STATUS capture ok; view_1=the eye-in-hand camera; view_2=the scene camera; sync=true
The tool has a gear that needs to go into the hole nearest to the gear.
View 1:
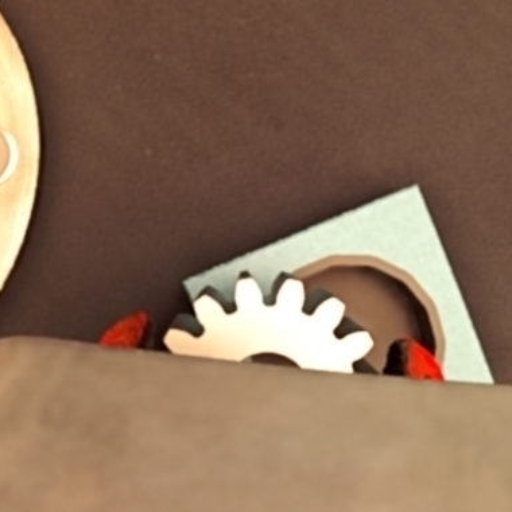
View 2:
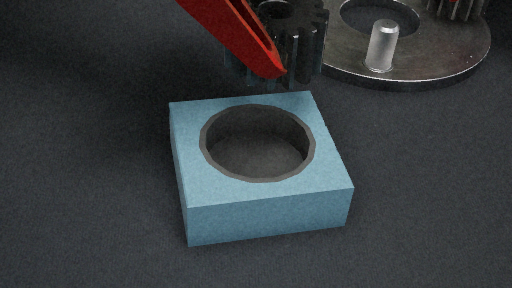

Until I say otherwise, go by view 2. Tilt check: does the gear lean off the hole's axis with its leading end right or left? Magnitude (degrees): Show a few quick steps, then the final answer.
Leading end at [272, 61]
20 mm back along its center line: [276, 20]
If it were straight, that would be at [276, 20]
The difference has a component of 0.9 px left
At about 2.46 px/mm, that's 0.9 / 2.46 = 0.4 mm
Its tail end leans asin(0.4 / 20) = 1° that way, so its leading end points right
So: right, 1°

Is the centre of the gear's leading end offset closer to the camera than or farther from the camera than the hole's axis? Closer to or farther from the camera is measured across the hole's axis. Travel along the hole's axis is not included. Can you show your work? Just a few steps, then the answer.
View 2: leading end at [272, 61], hole at [257, 140]
View 1: leading end at [262, 368], hole at [350, 353]
Let g be the gap along the axis, d the offset away from view 2's camera, and s the offset to the right in view 2
s ≈ 3.4 mm
In view 2 it looks 34.3 mm out along the axis: 0.74 g + 0.67 d - 0.01 s = 34.3
In view 1 it looks -11.9 mm out along the axis: 0.22 g - 0.66 d - 0.72 s = -11.9
Solving: g = 25.7 mm, d = 22.9 mm
So: farther

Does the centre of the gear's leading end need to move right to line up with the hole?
no

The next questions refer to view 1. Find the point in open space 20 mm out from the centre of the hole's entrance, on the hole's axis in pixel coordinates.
[365, 366]

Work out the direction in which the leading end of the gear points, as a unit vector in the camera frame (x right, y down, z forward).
[-0.09, -0.03, 1.00]

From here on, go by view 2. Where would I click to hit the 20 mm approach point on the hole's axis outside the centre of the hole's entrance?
[260, 104]

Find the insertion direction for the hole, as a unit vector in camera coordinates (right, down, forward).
[-0.06, 0.73, 0.68]

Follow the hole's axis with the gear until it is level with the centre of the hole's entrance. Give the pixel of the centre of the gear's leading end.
[268, 107]

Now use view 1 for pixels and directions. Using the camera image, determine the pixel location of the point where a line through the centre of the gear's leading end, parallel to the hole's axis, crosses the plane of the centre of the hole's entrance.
[258, 351]
